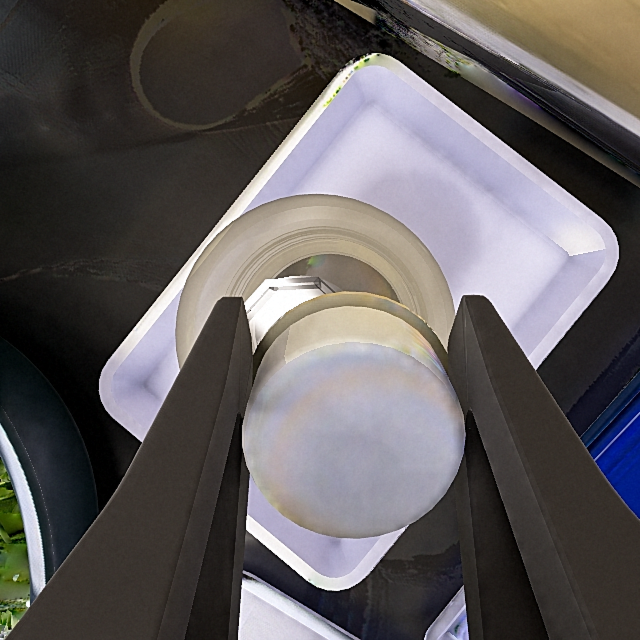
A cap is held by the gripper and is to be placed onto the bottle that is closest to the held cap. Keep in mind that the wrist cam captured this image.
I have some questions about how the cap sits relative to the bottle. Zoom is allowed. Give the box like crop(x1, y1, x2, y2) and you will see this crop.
crop(120, 240, 480, 600)
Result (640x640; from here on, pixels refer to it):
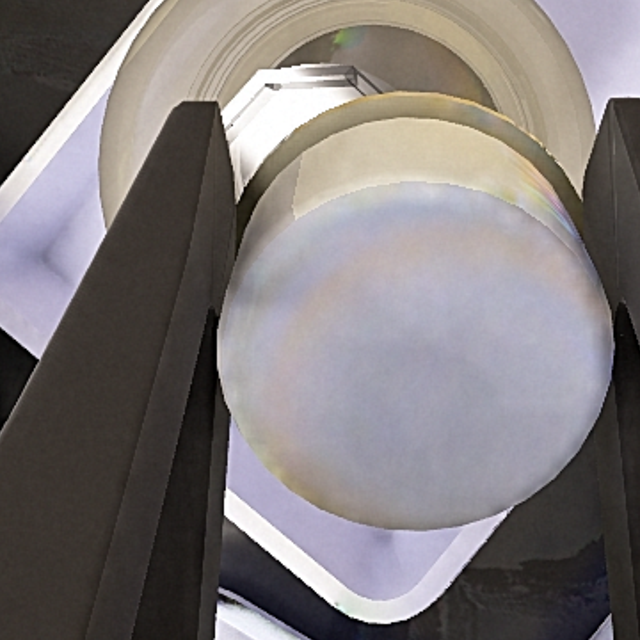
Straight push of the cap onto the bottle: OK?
No. Tilt the cap's rear end 16.8° toward the top of the picture, pivoting on its leading end. Move the cap 10.0 mm to the left and 7.3 mm toward the top of the picture. Then guide it straight on.
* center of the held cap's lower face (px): (407, 269)
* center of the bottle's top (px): (310, 181)
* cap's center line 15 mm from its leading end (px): (414, 347)
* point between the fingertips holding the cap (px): (410, 139)
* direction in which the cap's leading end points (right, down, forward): [0.01, -0.28, 0.96]
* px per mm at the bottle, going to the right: 9.5
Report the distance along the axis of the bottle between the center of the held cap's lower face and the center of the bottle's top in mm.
Unclear when looking along the axis: about 9 to 21 mm. A look from the side would help.
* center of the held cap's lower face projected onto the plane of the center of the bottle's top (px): (406, 252)
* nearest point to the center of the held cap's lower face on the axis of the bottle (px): (296, 187)
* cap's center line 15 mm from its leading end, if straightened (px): (409, 291)
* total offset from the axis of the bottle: 12.4 mm
